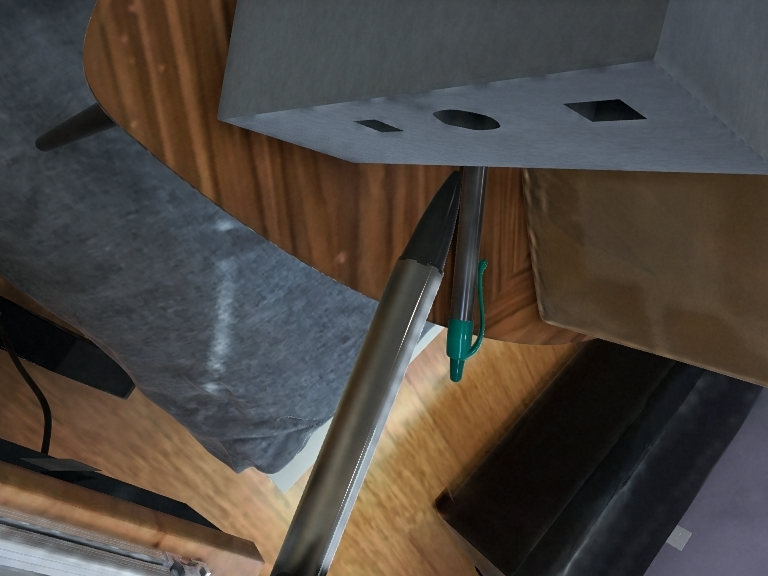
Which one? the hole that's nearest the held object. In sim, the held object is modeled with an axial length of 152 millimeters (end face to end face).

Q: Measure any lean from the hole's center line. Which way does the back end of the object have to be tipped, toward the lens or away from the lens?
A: Away from the lens
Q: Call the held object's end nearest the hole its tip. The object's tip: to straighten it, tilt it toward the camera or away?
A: Toward, by 12°.
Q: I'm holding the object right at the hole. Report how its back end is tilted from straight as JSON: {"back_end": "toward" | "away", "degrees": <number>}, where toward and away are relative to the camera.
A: {"back_end": "toward", "degrees": 12}
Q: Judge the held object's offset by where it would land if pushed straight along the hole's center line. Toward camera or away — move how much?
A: 2.3 mm toward the camera.
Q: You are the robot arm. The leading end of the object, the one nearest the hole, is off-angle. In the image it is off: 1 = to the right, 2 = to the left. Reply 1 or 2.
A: 1
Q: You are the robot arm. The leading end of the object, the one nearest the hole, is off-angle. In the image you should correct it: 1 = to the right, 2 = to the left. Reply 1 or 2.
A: 2
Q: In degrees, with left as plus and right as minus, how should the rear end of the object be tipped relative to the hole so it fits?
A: -9°
